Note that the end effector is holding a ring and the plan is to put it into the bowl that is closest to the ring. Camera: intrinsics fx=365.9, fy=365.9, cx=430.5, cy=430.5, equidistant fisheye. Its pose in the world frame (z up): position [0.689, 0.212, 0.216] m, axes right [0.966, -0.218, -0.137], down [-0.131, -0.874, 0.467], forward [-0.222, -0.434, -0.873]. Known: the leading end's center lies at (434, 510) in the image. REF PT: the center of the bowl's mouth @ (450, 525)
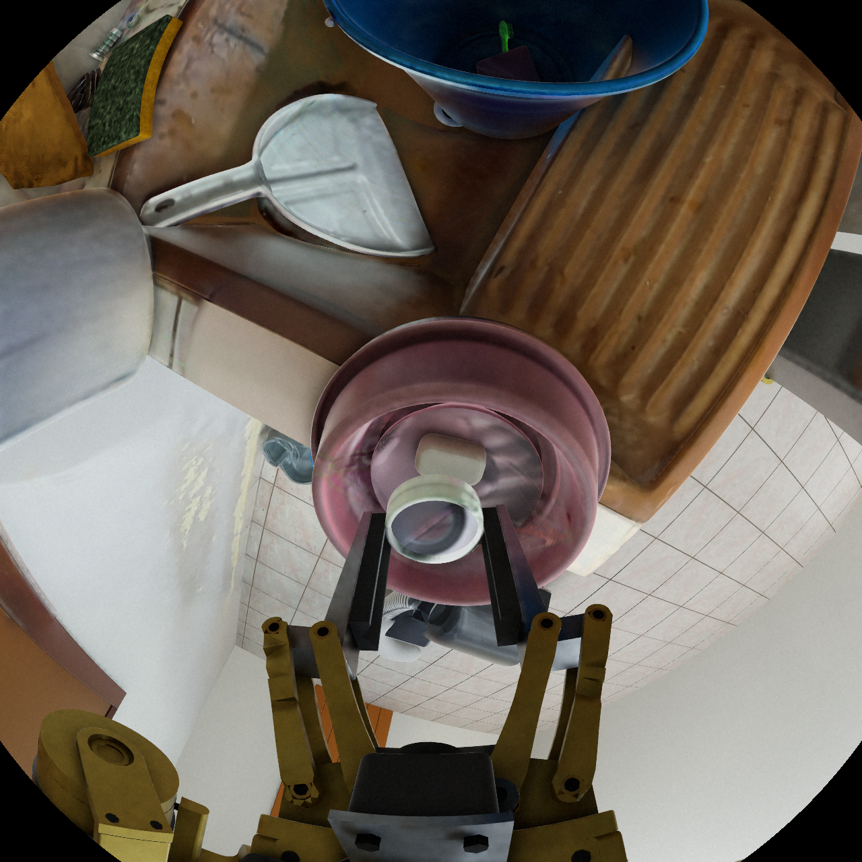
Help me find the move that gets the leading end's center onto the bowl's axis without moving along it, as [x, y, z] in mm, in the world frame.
[3.6, -20.0, 0.0]
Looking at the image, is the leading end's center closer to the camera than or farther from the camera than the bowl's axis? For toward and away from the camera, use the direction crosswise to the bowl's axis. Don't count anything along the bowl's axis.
closer
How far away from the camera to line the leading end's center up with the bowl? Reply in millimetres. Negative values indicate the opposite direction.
17.8
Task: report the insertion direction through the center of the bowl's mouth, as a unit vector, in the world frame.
[0.00, 0.00, -1.00]
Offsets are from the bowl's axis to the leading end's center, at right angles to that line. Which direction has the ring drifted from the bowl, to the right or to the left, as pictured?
It has drifted to the left.
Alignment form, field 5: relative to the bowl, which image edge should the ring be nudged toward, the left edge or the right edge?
Right edge
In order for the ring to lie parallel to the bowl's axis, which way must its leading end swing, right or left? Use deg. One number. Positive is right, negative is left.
8
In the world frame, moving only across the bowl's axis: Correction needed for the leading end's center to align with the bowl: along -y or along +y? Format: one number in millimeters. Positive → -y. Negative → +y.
20.0
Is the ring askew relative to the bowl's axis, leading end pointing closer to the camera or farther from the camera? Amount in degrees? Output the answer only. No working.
closer, 1°
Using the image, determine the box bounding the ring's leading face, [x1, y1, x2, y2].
[387, 472, 481, 541]
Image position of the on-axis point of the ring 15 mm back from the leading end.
(434, 531)
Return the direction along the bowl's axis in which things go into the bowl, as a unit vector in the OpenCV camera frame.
[0.14, -0.47, 0.87]
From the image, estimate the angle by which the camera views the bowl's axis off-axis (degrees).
43°
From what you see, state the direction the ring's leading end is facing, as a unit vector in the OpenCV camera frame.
[0.00, -0.51, 0.86]
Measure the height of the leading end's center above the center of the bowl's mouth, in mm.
9.8 mm
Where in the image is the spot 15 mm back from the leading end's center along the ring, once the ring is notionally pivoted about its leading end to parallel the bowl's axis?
(430, 530)
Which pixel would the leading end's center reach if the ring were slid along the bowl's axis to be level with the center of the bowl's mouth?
(436, 498)
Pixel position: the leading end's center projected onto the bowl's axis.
(448, 537)
